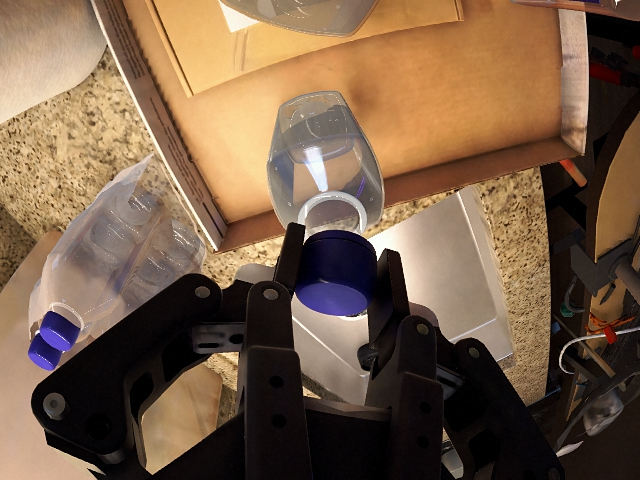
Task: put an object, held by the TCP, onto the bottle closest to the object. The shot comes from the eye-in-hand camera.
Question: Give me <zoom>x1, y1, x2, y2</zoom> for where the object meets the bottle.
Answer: <zoom>270, 180, 430, 340</zoom>
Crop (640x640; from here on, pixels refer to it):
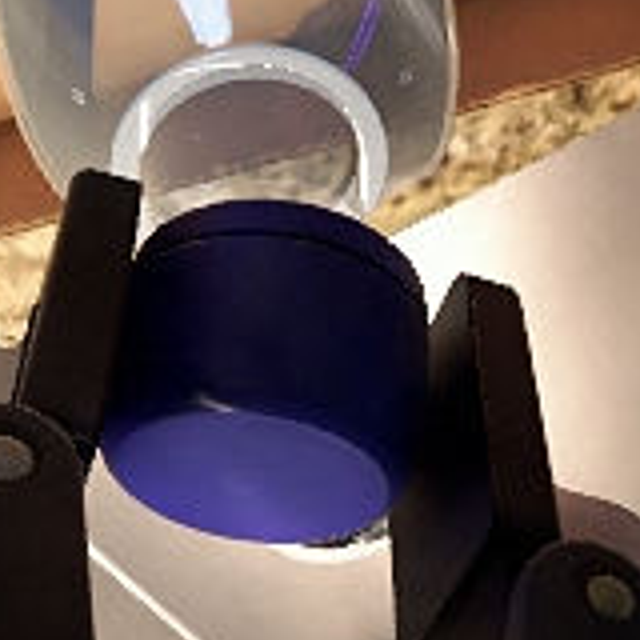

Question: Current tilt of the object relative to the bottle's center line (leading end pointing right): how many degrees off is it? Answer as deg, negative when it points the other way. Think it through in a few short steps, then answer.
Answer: Leading end at [278, 290]
20 mm back along its center line: [253, 463]
If it were straight, that would be at [301, 431]
The difference has a component of 53.3 px left
At about 10.99 px/mm, that's 53.3 / 10.99 = 4.8 mm
Its tail end leans asin(4.8 / 20) = 14° that way, so its leading end points right
=> +14

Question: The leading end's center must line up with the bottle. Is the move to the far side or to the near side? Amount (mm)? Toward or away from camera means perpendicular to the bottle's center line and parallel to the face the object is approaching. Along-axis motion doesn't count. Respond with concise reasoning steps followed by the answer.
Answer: Leading end at [278, 290], bottle at [265, 266]
Gap along the axis ≈ 7.9 mm
Pushed straight on, it lands at [270, 243]
Its miss has a component of 22.2 px to the near side
Scale that way ≈ 7.38 px/mm
Offset = 22.2 / 7.38 = 3.0 mm
=> far side, 3.0 mm

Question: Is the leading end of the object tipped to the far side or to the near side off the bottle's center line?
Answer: near side

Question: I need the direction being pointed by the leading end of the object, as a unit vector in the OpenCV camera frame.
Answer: [0.15, -0.78, 0.61]

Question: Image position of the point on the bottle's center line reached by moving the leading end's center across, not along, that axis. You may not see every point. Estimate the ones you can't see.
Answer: [273, 314]
